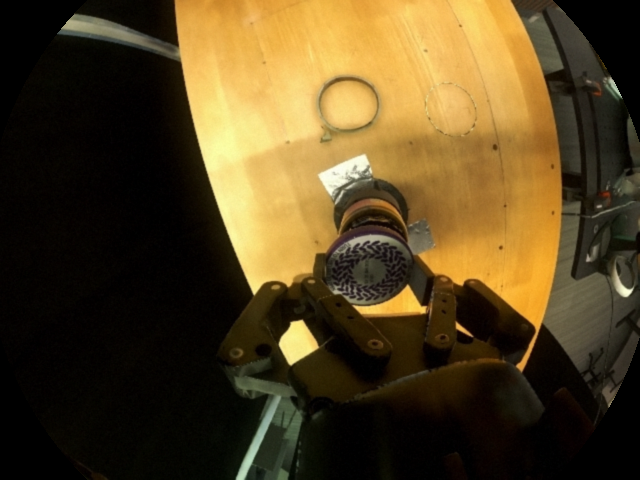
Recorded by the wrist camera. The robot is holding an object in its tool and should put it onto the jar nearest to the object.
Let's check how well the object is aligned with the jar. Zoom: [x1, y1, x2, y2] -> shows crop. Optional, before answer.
[310, 170, 470, 330]
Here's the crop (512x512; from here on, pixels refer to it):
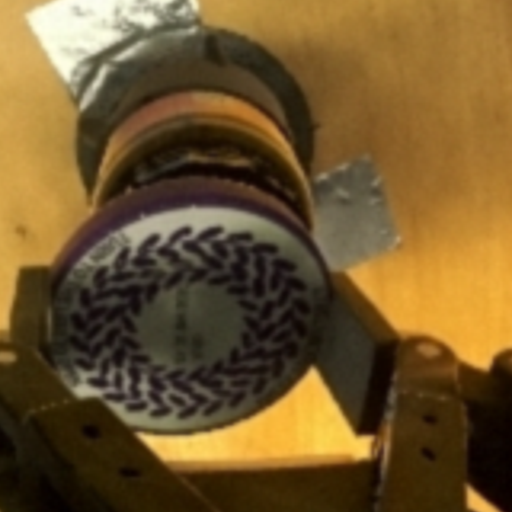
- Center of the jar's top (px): x=205, y=267
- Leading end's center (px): x=185, y=305
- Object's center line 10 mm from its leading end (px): x=191, y=332
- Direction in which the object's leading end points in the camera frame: [0.03, -0.49, 0.87]
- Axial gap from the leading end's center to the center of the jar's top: 31 mm
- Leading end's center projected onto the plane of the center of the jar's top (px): x=183, y=253
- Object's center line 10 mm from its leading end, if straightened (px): x=185, y=326
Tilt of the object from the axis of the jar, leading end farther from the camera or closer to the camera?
Closer
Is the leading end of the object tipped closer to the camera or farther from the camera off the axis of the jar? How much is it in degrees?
Closer, 9.6°
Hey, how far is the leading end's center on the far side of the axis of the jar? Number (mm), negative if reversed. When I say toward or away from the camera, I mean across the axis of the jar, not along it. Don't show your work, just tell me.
-5
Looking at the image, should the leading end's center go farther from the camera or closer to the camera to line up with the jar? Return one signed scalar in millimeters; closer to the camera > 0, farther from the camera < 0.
-5
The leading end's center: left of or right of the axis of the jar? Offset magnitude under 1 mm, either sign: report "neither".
Left
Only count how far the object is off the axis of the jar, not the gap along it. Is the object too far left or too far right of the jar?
left
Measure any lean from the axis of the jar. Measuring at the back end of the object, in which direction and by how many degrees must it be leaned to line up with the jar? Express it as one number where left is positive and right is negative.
+7.3°
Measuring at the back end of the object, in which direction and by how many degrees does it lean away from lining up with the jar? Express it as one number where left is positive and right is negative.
-7.3°
